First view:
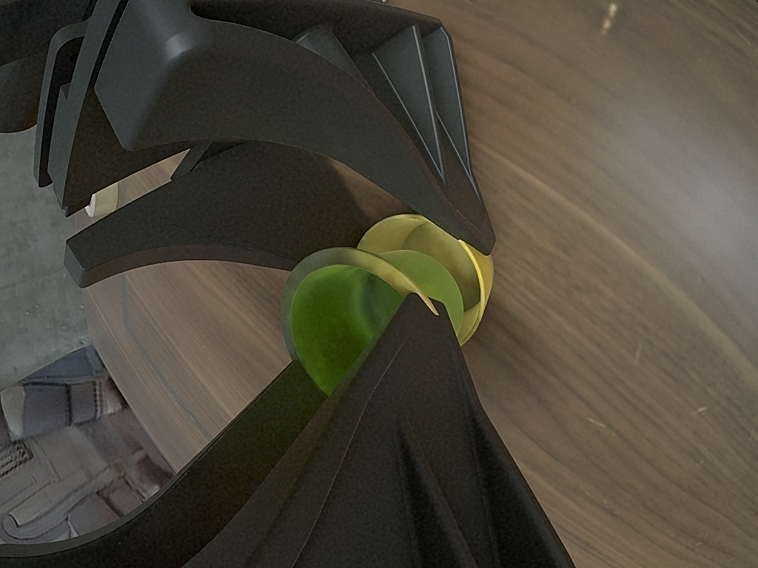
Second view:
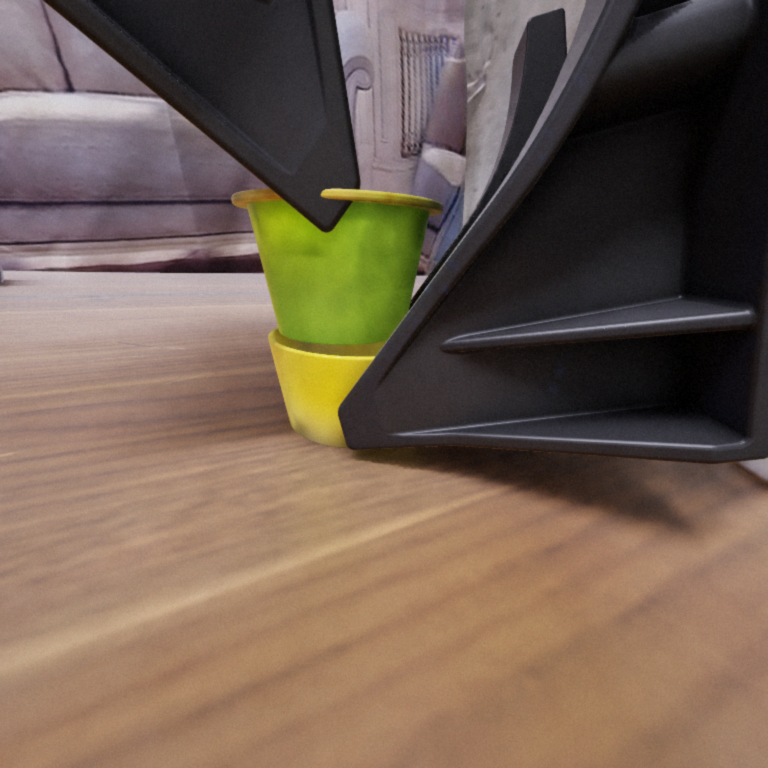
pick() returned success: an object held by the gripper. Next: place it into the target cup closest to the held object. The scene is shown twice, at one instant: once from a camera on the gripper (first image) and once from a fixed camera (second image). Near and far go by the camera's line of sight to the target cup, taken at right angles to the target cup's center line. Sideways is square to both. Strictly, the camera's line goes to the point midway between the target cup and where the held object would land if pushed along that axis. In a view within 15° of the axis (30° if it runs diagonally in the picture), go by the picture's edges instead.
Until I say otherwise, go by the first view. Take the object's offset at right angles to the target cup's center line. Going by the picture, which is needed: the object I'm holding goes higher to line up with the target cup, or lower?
higher

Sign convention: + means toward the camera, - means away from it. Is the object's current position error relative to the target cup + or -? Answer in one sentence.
The error is -.

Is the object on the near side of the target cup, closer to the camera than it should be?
No

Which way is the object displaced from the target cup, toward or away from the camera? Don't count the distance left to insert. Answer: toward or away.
away
